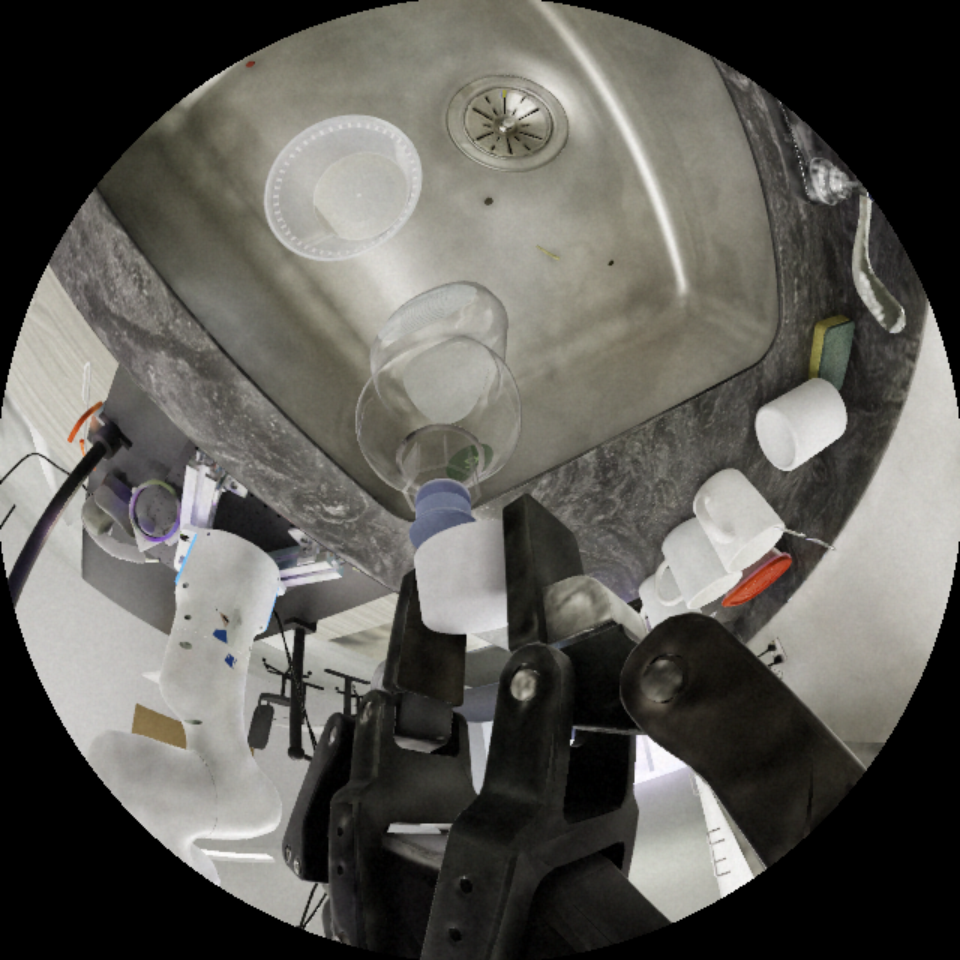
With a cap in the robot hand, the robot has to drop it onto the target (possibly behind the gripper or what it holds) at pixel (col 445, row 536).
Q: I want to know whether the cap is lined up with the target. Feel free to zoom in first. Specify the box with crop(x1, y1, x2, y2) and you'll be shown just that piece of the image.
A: crop(350, 470, 550, 670)
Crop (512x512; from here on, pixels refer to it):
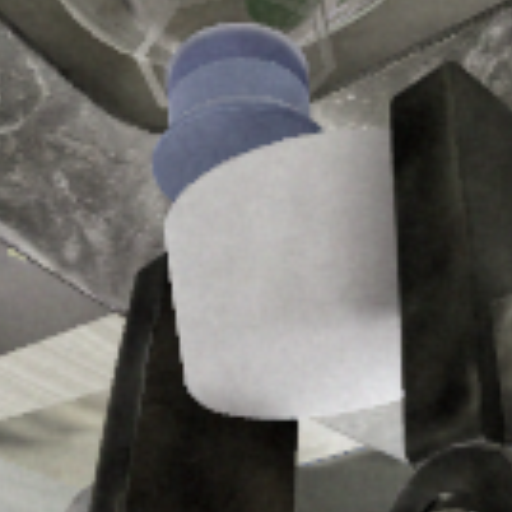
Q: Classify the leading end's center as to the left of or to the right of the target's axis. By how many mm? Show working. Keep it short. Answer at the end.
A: Leading end at [318, 214], target at [243, 170]
Gap along the axis ≈ 8.8 mm
Pushed straight on, it lands at [309, 149]
Its miss has a component of 67.9 px right
Scale that way ≈ 8.98 px/mm
Offset = 67.9 / 8.98 = 7.6 mm
=> 7.6 mm right
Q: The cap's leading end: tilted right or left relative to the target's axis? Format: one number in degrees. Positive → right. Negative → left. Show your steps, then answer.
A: Leading end at [318, 214]
10 mm back along its center line: [337, 301]
If it were straight, that would be at [330, 297]
The difference has a component of 7.3 px right
At about 10.26 px/mm, that's 7.3 / 10.26 = 0.7 mm
Its rear end leans asin(0.7 / 10) = 4° that way, so its leading end points left
=> -4
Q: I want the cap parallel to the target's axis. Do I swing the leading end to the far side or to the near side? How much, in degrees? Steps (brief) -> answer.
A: If it were straight, the cap would be seen about 55° from end-on
It's seen about 63° from end-on
Its rear end leans 63 - 55 = 8° to the far side, so its leading end points to the near side
=> 8° to the far side
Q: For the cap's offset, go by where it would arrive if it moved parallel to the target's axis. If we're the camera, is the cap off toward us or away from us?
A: toward us
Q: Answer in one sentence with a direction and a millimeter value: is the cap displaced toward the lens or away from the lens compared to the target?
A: It is displaced 2.5 mm toward the lens.
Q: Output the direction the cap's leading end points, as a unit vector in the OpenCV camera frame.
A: [-0.19, -0.75, 0.63]
